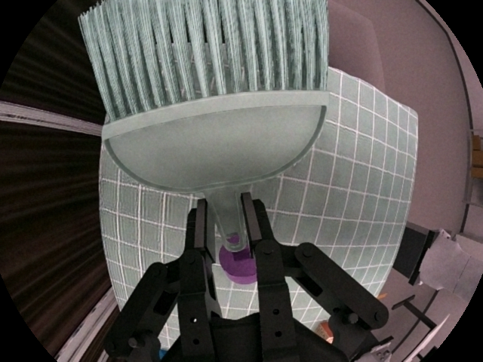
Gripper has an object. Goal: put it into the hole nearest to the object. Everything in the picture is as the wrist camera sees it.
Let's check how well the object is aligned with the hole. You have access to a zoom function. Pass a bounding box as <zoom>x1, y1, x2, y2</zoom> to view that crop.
<zoom>170, 190, 290, 310</zoom>
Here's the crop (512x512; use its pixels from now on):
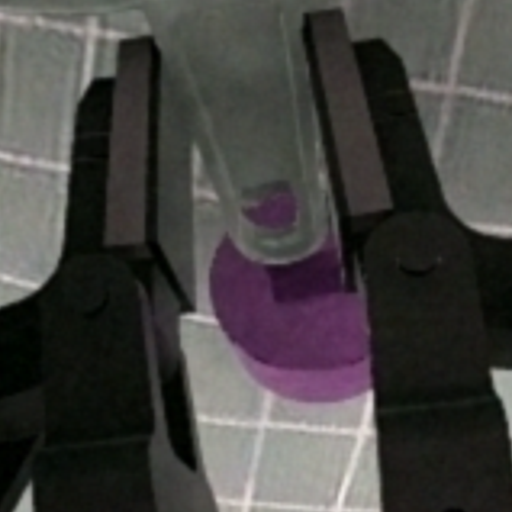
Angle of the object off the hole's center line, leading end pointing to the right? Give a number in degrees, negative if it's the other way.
0
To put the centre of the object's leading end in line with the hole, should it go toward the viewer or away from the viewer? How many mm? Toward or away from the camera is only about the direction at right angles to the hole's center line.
Away, 9.3 mm
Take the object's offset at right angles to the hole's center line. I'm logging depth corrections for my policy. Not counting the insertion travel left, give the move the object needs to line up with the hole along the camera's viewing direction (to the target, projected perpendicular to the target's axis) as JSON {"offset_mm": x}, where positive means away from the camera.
{"offset_mm": 9.3}
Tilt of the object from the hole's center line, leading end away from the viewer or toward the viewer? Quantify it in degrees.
0°
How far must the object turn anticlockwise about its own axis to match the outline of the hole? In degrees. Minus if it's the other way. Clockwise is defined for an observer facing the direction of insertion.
1
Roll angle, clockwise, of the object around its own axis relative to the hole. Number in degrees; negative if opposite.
1
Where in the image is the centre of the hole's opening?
[312, 274]
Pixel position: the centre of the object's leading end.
[284, 248]
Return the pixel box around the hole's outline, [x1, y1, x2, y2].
[263, 245, 362, 304]
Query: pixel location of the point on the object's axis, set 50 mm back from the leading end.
[248, 108]
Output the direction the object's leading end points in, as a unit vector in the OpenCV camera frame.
[0.10, 0.76, 0.64]
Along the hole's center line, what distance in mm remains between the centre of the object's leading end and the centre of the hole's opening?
34.6 mm
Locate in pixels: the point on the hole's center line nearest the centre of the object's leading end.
[297, 209]
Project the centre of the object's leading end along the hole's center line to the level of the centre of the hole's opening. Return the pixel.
[301, 309]
